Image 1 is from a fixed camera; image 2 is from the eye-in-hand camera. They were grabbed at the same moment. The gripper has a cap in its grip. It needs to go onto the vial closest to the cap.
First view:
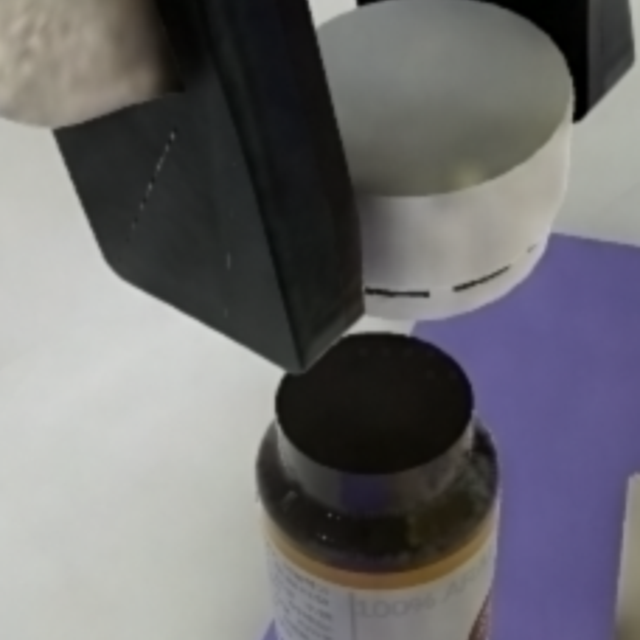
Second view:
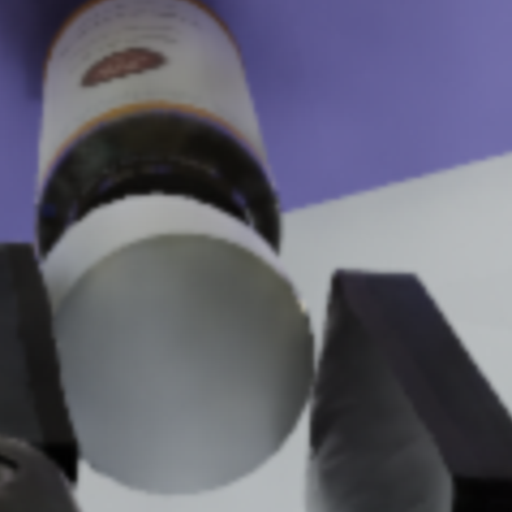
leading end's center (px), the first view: [413, 220]
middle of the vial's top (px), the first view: [372, 399]
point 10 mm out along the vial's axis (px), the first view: [368, 321]
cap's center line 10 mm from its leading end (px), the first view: [413, 125]
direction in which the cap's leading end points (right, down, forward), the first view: [0.20, 0.57, 0.80]
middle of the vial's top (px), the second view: [161, 266]
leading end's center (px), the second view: [153, 315]
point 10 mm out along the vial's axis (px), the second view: [165, 305]
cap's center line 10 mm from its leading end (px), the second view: [172, 352]
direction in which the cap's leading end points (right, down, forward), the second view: [0.00, -0.17, 0.99]
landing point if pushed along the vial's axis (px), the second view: [146, 228]
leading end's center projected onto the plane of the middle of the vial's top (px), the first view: [414, 405]
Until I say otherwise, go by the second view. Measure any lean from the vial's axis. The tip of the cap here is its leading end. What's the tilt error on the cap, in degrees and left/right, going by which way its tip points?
7° left
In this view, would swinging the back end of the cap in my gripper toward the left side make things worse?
No
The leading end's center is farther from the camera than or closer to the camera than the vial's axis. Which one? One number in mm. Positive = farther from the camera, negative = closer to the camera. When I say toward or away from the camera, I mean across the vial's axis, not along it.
-3.8
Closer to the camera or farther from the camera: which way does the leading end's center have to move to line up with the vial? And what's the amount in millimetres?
3.8 mm farther
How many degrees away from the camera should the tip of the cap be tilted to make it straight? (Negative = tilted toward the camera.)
-4°
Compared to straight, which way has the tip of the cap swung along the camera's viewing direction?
Away from the camera
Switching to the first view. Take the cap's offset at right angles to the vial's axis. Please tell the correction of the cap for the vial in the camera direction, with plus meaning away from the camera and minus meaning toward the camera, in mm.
+1.0 mm
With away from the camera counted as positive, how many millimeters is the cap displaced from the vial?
-1.0 mm
